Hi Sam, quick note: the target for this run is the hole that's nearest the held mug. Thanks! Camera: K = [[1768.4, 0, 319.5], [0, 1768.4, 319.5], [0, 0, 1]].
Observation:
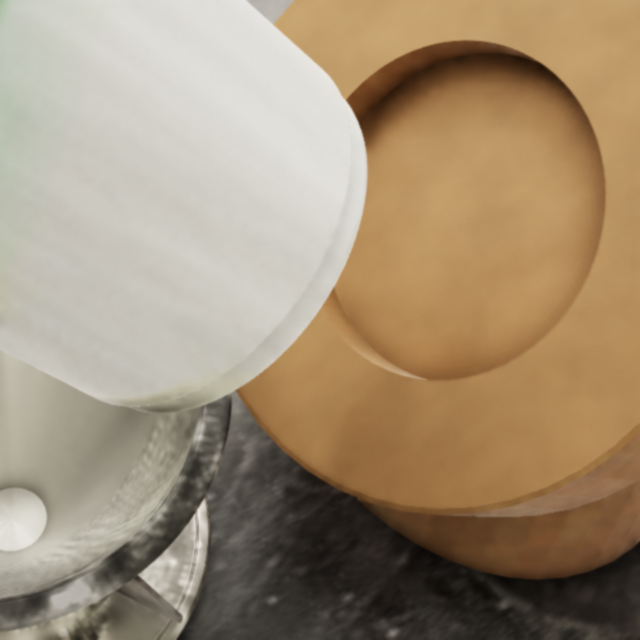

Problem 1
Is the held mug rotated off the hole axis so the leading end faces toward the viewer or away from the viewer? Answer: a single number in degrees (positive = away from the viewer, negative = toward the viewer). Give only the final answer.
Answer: -16
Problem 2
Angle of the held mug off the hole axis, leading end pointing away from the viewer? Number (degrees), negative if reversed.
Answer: -16
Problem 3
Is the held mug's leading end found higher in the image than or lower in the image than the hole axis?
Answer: lower
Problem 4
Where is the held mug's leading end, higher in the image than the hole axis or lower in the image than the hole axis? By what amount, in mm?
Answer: 20.7 mm lower
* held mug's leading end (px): (222, 243)
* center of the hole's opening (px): (444, 209)
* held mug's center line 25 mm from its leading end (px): (132, 181)
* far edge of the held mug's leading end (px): (114, 219)
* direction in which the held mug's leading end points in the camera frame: [0.62, 0.43, 0.66]
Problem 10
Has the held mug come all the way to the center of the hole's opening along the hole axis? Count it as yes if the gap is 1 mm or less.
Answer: no
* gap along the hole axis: 82.5 mm
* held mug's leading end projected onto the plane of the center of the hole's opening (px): (422, 295)
